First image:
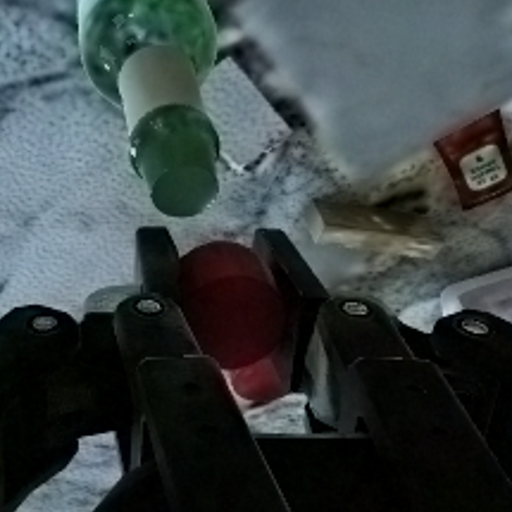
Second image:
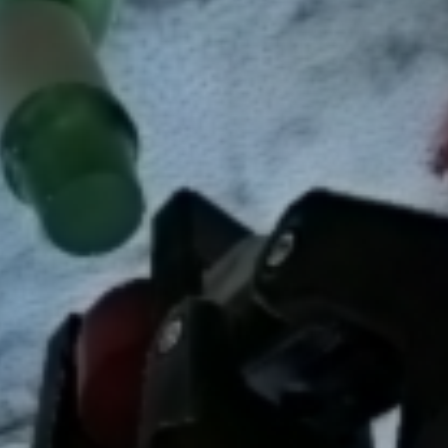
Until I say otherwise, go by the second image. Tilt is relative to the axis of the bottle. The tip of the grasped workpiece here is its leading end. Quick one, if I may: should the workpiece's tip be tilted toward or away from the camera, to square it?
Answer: Toward
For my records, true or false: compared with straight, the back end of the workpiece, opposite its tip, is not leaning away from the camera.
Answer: True
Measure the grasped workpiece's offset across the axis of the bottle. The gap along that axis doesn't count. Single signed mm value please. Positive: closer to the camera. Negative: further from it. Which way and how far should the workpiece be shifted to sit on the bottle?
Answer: -1.6
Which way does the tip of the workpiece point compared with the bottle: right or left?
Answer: Right
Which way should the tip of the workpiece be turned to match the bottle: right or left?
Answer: Left
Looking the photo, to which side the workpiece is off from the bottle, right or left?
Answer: Right
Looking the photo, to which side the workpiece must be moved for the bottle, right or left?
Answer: Left
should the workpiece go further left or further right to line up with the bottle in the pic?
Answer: further left
